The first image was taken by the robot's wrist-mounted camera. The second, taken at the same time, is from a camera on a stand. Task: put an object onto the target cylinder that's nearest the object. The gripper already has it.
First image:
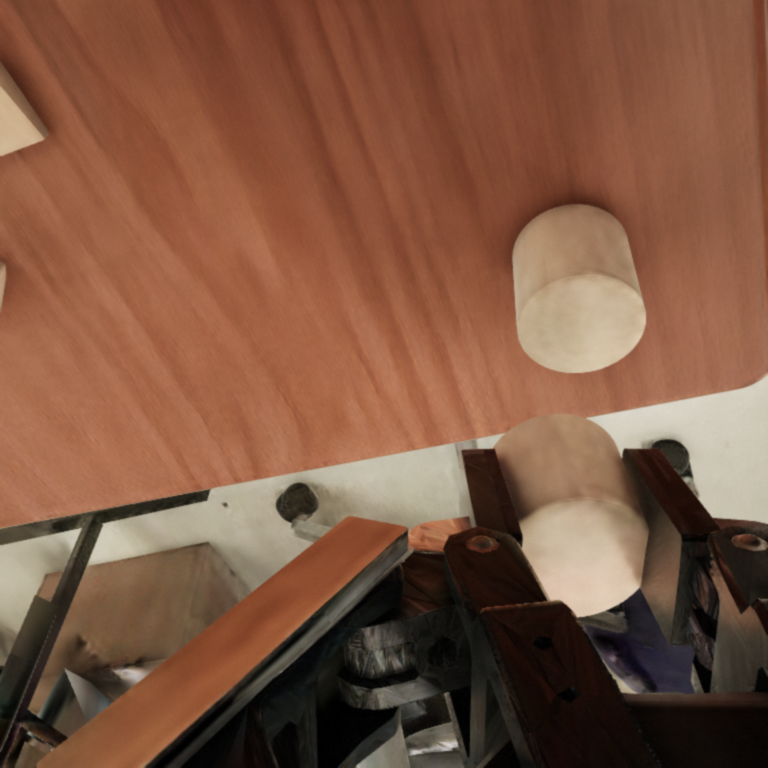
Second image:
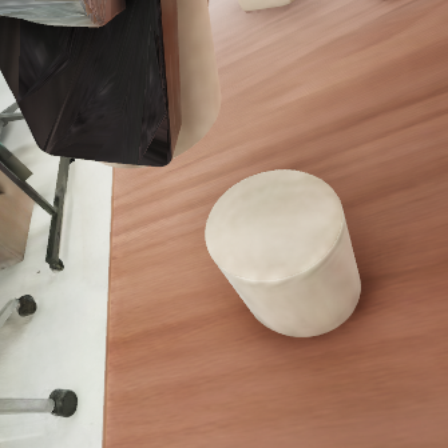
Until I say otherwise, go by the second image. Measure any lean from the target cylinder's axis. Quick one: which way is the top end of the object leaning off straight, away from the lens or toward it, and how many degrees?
Toward the lens, 10°
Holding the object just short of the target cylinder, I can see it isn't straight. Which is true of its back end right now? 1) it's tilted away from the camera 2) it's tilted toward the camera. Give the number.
2
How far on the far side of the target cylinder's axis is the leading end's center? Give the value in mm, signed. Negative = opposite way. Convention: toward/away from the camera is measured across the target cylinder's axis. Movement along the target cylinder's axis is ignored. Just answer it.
14.0
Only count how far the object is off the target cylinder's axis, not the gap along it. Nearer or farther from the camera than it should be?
farther
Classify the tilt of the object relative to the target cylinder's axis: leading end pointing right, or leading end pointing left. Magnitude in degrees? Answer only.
Left, 10°
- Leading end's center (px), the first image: (551, 469)
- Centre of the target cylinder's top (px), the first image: (580, 327)
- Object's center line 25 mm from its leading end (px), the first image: (574, 546)
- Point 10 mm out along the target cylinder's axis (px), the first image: (586, 356)
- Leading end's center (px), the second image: (146, 111)
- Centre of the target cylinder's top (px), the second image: (267, 219)
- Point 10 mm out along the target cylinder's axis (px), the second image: (254, 190)
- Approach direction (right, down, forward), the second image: [0.48, 0.58, 0.65]
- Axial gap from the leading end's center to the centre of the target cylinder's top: 29.3 mm
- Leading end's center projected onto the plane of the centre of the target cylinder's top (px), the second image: (203, 201)
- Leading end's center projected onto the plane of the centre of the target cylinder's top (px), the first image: (541, 378)
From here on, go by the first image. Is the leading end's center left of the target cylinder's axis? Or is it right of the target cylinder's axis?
Left
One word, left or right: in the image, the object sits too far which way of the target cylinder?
left
